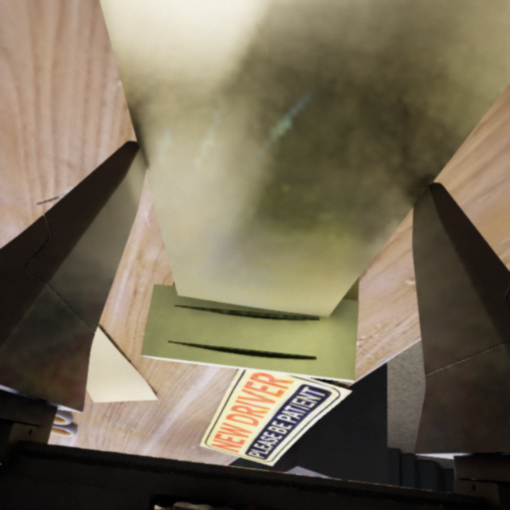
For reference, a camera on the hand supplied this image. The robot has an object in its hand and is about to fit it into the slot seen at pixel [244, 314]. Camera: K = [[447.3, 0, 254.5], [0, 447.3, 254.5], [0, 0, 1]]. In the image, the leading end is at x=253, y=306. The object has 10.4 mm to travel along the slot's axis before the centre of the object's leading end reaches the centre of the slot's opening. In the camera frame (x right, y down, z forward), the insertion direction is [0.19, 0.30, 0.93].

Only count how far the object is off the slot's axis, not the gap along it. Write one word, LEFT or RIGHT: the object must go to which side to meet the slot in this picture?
LEFT
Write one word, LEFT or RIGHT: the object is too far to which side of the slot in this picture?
RIGHT
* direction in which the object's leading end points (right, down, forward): [-0.07, 0.41, 0.91]
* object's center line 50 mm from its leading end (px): x=261, y=271
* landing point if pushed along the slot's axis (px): x=256, y=310
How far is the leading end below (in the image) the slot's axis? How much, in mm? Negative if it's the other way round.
-1.8
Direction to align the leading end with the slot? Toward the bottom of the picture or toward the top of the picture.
down
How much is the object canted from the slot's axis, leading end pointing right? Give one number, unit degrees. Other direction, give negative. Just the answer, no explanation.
-15
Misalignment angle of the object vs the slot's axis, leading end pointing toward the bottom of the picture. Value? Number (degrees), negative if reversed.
+6
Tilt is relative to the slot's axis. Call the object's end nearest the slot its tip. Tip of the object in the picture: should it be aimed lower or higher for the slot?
higher
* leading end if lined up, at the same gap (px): x=239, y=310
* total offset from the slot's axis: 7.5 mm
